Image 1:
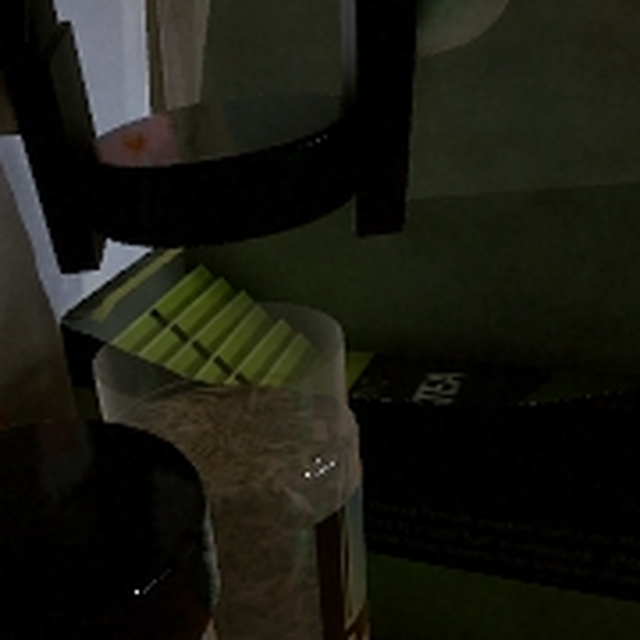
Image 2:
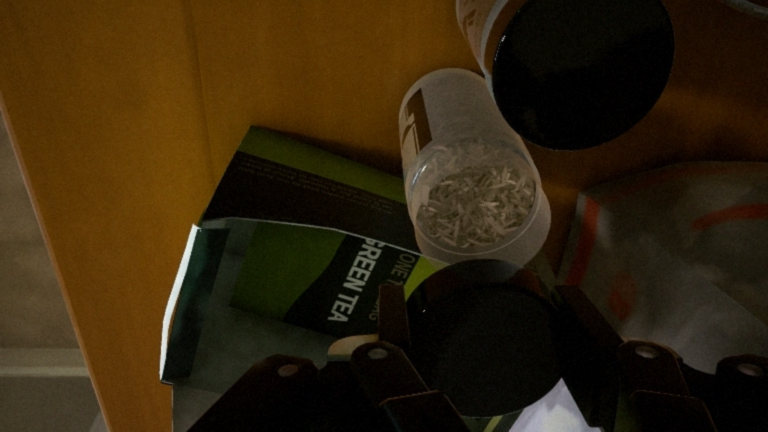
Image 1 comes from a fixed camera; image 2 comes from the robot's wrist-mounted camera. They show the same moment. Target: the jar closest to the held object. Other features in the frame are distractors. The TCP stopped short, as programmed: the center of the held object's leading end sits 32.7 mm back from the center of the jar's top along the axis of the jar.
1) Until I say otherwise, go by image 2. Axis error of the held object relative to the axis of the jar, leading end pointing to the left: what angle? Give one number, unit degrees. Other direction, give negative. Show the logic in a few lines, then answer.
Leading end at (479, 326)
10 mm back along its center line: (484, 349)
If it were straight, that would be at (485, 351)
The difference has a component of 0.2 px to the left
At about 3.76 px/mm, that's 0.2 / 3.76 = 0.1 mm
Its tail end leans asin(0.1 / 10) = 1° that way, so its leading end points to the right
Answer: -1
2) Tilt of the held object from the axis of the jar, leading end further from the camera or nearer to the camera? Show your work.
If it were straight, the held object would be seen about 43° from end-on
It's seen about 38° from end-on
Its tail end leans 43 - 38 = 5° nearer to the camera, so its leading end points further from the camera
Answer: further
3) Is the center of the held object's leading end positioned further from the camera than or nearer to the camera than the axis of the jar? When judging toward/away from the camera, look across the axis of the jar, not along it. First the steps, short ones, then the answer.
Image 2: leading end at (479, 326), jar at (475, 201)
Image 1: leading end at (218, 200), jar at (222, 424)
Let g be the gap along the axis, d the offset away from image 2's camera, and s the offset to the right in image 2
s ≈ -8.2 mm
In image 2 it looks 34.3 mm out along the axis: 0.51 g + 0.86 d + 0.04 s = 34.3
In image 1 it looks 39.3 mm out along the axis: 0.88 g + 0.47 d - 0.09 s = 39.3
Solving: g = 32.7 mm, d = 20.9 mm
Answer: further
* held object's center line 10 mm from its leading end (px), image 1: (213, 142)
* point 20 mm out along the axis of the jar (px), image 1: (208, 315)
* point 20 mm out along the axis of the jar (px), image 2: (485, 236)
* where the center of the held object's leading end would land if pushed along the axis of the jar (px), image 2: (463, 260)
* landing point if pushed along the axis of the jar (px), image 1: (237, 367)
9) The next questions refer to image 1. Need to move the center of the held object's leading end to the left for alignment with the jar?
yes
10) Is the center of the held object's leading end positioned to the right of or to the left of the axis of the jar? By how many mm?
3.8 mm right
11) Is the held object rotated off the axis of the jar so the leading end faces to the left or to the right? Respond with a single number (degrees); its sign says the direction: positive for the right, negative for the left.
-1
